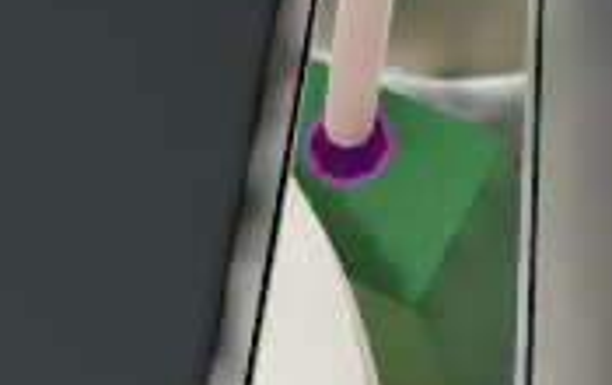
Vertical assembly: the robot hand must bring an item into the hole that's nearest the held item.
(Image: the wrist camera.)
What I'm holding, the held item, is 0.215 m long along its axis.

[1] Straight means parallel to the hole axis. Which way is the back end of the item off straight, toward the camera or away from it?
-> Toward the camera, by 5°.

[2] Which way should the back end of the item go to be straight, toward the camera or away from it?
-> Away from the camera, by 5°.

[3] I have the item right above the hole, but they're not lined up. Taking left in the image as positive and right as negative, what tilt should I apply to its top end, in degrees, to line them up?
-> 12°

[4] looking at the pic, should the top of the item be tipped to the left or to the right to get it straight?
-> left

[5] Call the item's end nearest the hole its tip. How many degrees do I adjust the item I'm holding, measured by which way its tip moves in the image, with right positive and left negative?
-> 12°

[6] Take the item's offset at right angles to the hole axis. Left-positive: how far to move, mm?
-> 0.6 mm

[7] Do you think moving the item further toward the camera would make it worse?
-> No

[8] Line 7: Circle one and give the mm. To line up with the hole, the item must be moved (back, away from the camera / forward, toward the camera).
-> Forward, toward the camera, 1.4 mm
